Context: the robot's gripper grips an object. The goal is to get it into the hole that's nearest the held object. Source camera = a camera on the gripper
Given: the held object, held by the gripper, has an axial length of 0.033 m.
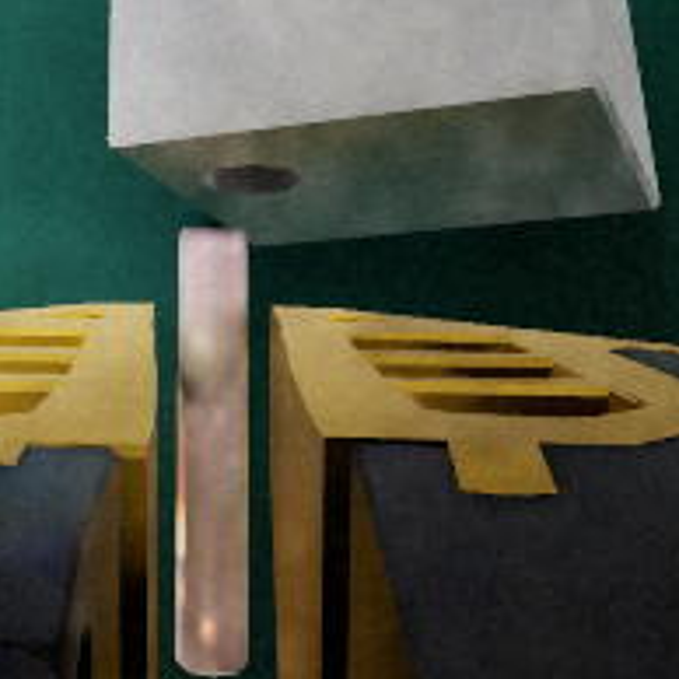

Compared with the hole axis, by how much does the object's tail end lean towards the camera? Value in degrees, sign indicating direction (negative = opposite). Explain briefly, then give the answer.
If it were straight, the object would be seen about 75° from end-on
It's seen about 90° from end-on
Its tail end leans 90 - 75 = 15° further from the camera, so its leading end points nearer to the camera
Answer: -15
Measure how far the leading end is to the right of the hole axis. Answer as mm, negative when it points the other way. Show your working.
Leading end at (212, 229), hole at (251, 180)
Gap along the axis ≈ 4.9 mm
Pushed straight in, it lands at (211, 171)
Its miss has a component of 39.1 px to the left
Scale that way ≈ 11.77 px/mm
Offset = 39.1 / 11.77 = 3.3 mm
Answer: -3.3
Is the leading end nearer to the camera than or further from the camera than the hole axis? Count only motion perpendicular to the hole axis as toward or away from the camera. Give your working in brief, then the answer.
Leading end at (212, 229), hole at (251, 180)
Gap along the axis ≈ 4.9 mm
Pushed straight in, it lands at (211, 171)
Its miss has a component of 8.8 px nearer to the camera
Scale that way ≈ 3.45 px/mm
Offset = 8.8 / 3.45 = 2.6 mm
Answer: nearer
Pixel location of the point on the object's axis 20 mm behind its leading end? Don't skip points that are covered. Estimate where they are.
(212, 487)
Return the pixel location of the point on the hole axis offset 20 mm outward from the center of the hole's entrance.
(258, 427)
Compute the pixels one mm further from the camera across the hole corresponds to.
3.4
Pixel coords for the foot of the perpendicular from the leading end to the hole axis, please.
(252, 236)
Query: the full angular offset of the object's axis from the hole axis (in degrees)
15 deg
